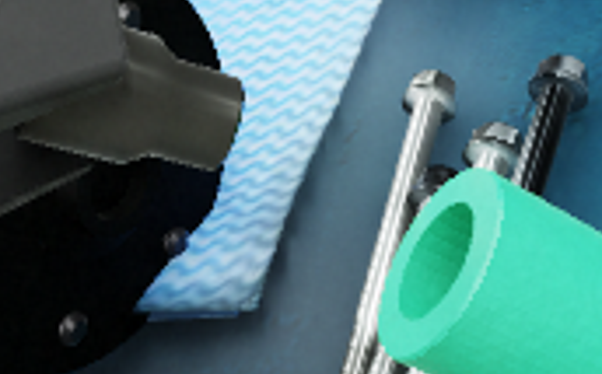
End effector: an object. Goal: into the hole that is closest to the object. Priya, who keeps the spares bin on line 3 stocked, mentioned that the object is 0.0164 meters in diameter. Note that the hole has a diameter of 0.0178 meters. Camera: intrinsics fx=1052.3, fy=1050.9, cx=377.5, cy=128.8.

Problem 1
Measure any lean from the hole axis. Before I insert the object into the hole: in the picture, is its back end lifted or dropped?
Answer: Dropped
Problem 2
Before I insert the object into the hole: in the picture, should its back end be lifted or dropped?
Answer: Lifted
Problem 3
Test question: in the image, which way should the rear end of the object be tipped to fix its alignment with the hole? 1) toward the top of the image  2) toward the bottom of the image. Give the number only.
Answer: 1
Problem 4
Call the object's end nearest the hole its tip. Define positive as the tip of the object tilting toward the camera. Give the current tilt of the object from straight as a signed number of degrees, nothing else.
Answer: -4
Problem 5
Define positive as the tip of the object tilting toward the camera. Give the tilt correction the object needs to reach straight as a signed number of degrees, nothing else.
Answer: 4
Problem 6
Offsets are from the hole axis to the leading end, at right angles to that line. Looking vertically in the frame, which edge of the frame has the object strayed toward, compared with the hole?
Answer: The top edge
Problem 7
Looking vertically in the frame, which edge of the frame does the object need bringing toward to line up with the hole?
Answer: The bottom edge
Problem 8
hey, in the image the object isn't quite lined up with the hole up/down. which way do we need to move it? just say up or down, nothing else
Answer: down
